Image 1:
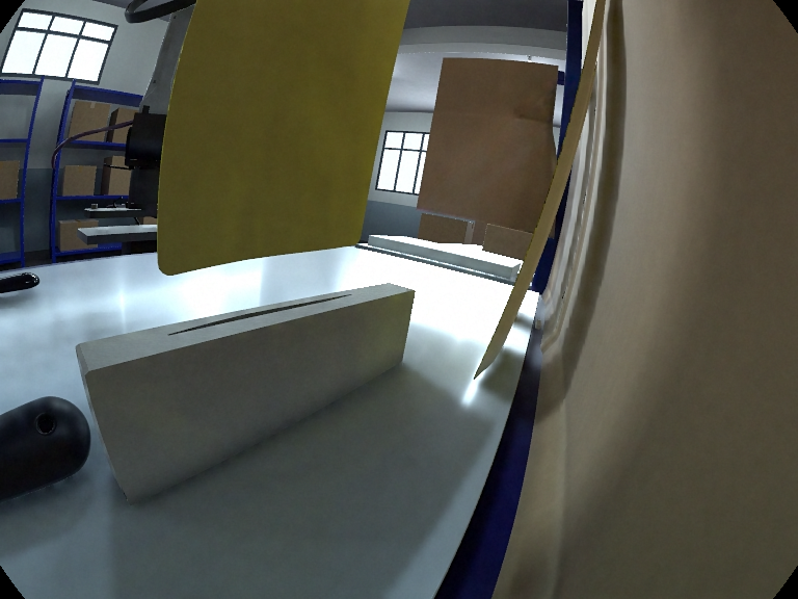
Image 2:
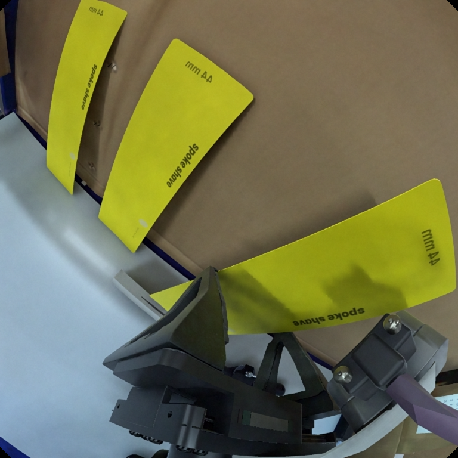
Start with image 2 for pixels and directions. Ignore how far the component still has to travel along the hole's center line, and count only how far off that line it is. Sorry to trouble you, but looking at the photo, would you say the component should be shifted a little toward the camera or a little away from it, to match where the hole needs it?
toward
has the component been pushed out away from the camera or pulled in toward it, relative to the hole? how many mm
pushed out away from the camera, 4.2 mm
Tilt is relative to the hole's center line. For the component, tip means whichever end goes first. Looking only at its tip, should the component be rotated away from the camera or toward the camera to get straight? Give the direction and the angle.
Away from the camera, 6°
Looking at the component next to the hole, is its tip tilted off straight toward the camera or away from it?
Its tip is tilted off toward the camera.
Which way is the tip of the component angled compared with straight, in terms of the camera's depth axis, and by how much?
Toward the camera, 6°
